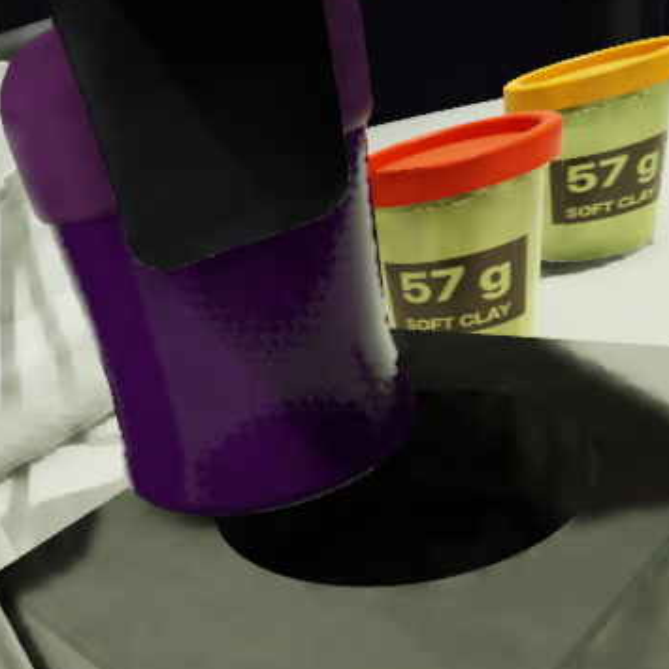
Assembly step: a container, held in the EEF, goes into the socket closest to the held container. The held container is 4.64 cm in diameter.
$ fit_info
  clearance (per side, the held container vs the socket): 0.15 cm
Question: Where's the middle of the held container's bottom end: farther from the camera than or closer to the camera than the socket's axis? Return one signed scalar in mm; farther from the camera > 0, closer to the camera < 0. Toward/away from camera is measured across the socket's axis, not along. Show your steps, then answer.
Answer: Bottom at (265, 436), socket at (388, 470)
Gap along the axis ≈ 1.5 mm
Pushed straight in, it lands at (267, 445)
Its miss has a component of 49.7 px farther from the camera
Scale that way ≈ 3.22 px/mm
Offset = 49.7 / 3.22 = 15.4 mm
Final answer: 15.4
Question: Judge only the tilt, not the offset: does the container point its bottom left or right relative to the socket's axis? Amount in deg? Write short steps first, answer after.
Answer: Bottom at (265, 436)
20 mm back along its center line: (235, 316)
If it were straight, that would be at (235, 316)
The difference has a component of 0.2 px left
At about 6.93 px/mm, that's 0.2 / 6.93 = 0.0 mm
Its tail end leans asin(0.0 / 20) = 0° that way
Final answer: 0°
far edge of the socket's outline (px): (362, 398)
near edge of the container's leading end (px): (269, 514)
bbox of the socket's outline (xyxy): [214, 389, 598, 586]
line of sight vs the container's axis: 64°
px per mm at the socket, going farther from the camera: 3.8
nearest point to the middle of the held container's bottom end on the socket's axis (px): (386, 461)
